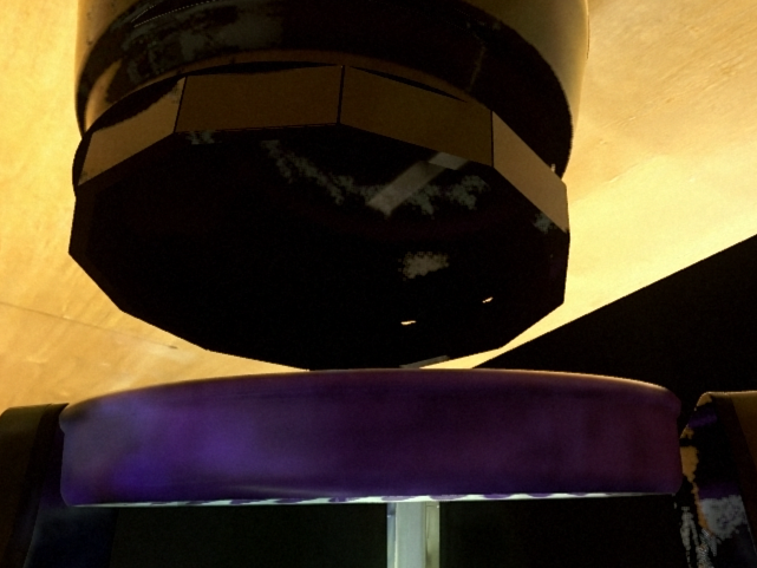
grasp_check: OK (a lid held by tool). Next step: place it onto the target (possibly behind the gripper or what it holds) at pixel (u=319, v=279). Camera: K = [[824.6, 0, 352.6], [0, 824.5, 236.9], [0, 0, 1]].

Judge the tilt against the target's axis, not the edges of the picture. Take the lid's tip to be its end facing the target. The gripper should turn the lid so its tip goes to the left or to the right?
So the tip goes to the right.
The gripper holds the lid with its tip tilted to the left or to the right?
The tip is tilted to the left.
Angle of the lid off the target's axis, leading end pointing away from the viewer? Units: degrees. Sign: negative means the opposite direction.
-13
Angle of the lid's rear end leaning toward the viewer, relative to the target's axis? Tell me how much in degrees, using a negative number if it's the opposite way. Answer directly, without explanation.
-13
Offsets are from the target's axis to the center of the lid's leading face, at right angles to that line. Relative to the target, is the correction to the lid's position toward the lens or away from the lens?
Toward the lens
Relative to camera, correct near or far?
Near
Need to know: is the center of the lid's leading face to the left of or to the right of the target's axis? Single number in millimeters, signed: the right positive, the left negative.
7.0
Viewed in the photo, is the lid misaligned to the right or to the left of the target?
Right
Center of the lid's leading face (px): [368, 415]
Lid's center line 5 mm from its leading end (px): [369, 460]
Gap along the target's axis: 15.9 mm
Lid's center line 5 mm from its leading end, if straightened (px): [366, 458]
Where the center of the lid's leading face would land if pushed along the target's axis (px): [375, 291]
